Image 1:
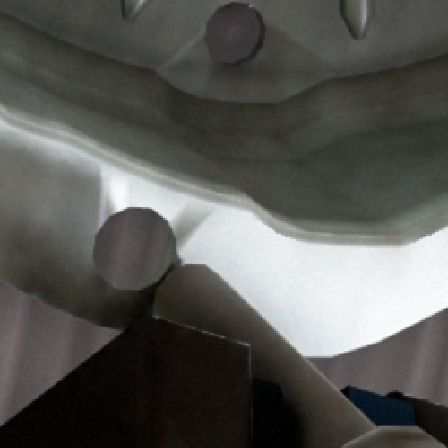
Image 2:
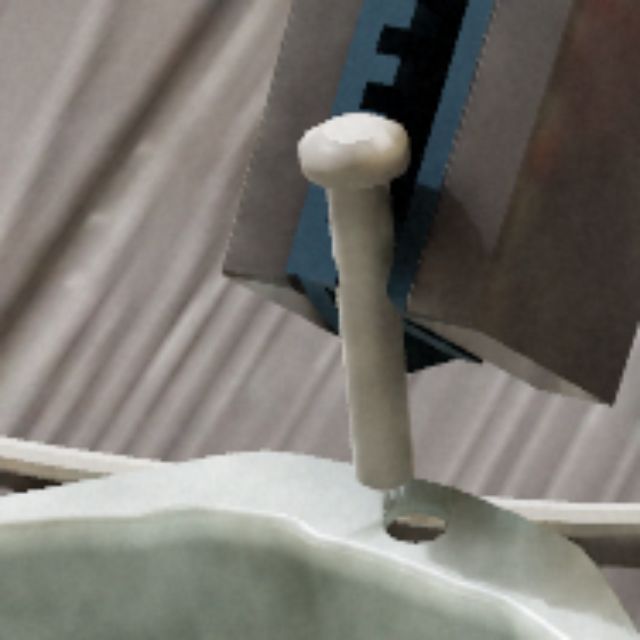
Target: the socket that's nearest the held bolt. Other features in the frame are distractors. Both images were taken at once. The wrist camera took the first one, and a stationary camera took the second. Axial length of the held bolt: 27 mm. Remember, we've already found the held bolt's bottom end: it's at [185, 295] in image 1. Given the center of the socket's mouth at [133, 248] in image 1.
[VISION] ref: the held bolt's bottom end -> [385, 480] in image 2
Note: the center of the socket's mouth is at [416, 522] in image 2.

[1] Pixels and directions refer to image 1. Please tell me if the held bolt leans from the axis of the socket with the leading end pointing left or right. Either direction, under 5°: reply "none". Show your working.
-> Leading end at [185, 295]
10 mm back along its center line: [257, 369]
If it were straight, that would be at [250, 347]
The difference has a component of 8.0 px right
At about 18.53 px/mm, that's 8.0 / 18.53 = 0.4 mm
Its rear end leans asin(0.4 / 10) = 2° that way, so its leading end points left
=> none
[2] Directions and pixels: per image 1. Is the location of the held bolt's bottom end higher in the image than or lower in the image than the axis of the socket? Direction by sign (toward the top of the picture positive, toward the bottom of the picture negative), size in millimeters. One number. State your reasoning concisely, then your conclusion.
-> Leading end at [185, 295], socket at [133, 248]
Gap along the axis ≈ 1.7 mm
Pushed straight in, it lands at [175, 287]
Its miss has a component of 42.3 px toward the bottom of the picture
Scale that way ≈ 17.76 px/mm
Offset = 42.3 / 17.76 = 2.4 mm
=> -2.4
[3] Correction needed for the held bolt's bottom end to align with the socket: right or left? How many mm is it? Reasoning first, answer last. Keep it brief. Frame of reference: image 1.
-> Leading end at [185, 295], socket at [133, 248]
Gap along the axis ≈ 1.7 mm
Pushed straight in, it lands at [175, 287]
Its miss has a component of 41.4 px right
Scale that way ≈ 17.5 px/mm
Offset = 41.4 / 17.5 = 2.4 mm
=> Left, 2.4 mm
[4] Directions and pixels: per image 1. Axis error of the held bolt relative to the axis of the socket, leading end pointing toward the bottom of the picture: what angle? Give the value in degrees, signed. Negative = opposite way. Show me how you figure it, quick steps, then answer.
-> Leading end at [185, 295]
10 mm back along its center line: [257, 369]
If it were straight, that would be at [250, 347]
The difference has a component of 22.5 px toward the bottom of the picture
At about 18.85 px/mm, that's 22.5 / 18.85 = 1.2 mm
Its rear end leans asin(1.2 / 10) = 7° that way, so its leading end points toward the top of the picture
=> -7
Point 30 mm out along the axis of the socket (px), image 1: [347, 420]
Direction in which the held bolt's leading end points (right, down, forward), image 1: [-0.37, -0.34, 0.86]
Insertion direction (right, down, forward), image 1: [-0.34, -0.23, 0.91]
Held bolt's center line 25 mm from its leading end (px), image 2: [355, 161]
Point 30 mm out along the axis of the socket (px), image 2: [395, 164]
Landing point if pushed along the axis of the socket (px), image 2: [386, 499]
